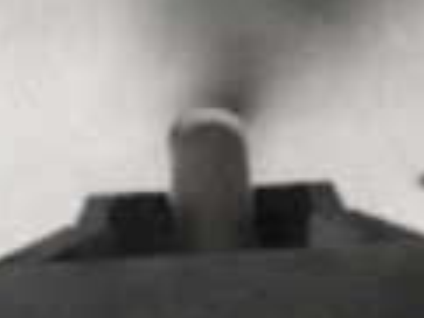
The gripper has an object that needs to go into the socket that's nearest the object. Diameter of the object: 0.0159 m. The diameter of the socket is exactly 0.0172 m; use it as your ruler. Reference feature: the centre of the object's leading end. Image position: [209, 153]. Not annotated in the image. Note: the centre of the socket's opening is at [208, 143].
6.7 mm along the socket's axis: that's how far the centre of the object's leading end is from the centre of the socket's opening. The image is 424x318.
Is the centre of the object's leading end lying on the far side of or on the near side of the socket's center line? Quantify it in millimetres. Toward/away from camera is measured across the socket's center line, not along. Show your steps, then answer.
Leading end at [209, 153], socket at [208, 143]
Gap along the axis ≈ 6.7 mm
Pushed straight in, it lands at [208, 137]
Its miss has a component of 6.2 px to the near side
Scale that way ≈ 3.99 px/mm
Offset = 6.2 / 3.99 = 1.6 mm
Answer: near side, 1.6 mm

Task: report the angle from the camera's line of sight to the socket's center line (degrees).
31°

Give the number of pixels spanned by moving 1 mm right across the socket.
4.6

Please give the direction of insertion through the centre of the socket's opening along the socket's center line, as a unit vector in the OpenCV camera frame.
[-0.07, -0.57, 0.82]

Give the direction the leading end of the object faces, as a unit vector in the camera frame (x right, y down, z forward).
[-0.06, -0.60, 0.80]

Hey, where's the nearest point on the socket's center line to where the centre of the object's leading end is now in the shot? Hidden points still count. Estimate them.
[209, 159]

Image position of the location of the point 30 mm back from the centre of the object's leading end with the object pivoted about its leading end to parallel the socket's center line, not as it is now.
[216, 243]
